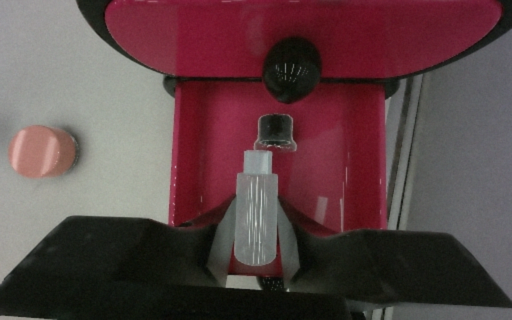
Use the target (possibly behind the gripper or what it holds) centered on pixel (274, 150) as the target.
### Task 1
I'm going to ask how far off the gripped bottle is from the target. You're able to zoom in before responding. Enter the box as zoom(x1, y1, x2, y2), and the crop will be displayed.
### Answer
zoom(190, 110, 330, 250)
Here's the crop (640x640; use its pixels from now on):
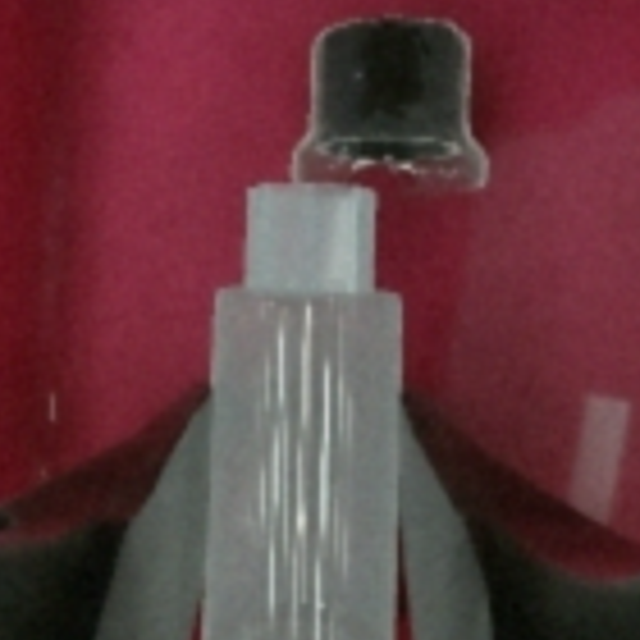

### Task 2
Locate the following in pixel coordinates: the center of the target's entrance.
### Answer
[387, 182]

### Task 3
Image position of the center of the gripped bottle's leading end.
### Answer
[311, 190]

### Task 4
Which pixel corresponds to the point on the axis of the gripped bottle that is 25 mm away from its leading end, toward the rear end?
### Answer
[307, 319]

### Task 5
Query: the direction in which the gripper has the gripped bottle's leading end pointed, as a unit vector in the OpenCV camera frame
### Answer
[0.03, -1.00, 0.05]

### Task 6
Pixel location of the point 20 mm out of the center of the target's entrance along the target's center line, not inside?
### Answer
[385, 284]

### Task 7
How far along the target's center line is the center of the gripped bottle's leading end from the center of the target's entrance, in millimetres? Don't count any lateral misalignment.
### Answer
2.1 mm

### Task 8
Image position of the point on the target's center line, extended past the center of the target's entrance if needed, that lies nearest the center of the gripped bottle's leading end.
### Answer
[387, 193]

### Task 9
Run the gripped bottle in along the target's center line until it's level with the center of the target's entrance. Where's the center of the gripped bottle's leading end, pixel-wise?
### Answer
[312, 179]
